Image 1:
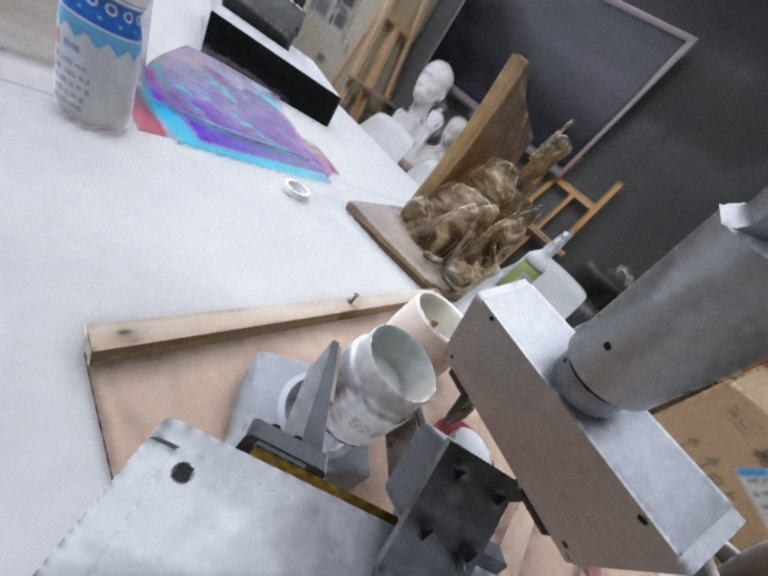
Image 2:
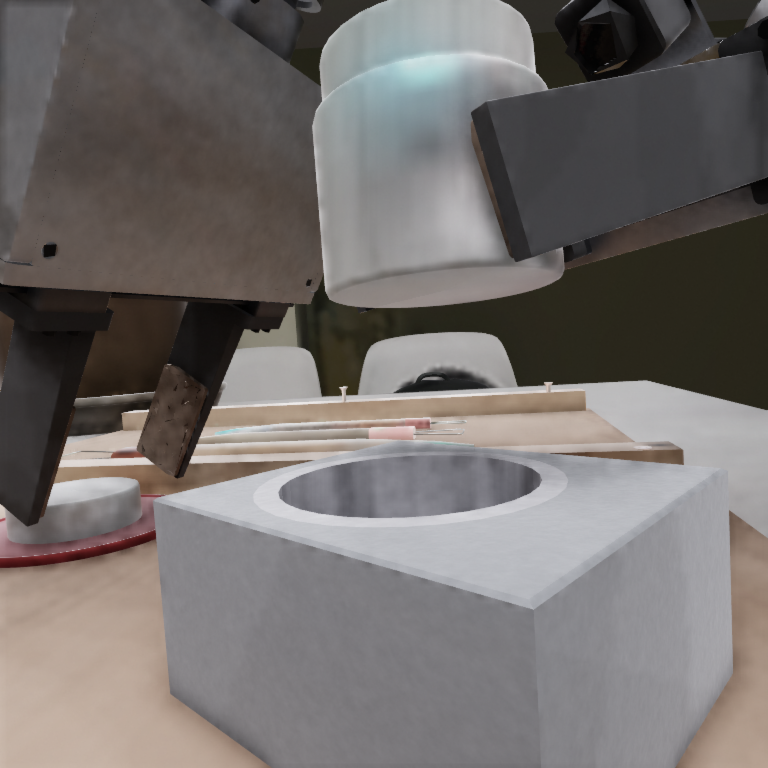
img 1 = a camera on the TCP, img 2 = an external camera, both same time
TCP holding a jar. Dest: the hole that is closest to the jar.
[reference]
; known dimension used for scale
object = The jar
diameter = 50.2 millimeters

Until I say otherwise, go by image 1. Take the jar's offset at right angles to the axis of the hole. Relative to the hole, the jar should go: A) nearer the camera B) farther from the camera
B

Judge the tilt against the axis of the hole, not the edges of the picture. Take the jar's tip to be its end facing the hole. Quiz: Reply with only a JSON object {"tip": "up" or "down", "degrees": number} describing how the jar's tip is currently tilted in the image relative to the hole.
{"tip": "up", "degrees": 4.3}

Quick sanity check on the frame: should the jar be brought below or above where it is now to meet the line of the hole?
Above

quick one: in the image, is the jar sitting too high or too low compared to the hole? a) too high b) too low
b

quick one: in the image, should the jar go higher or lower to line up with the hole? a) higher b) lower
a
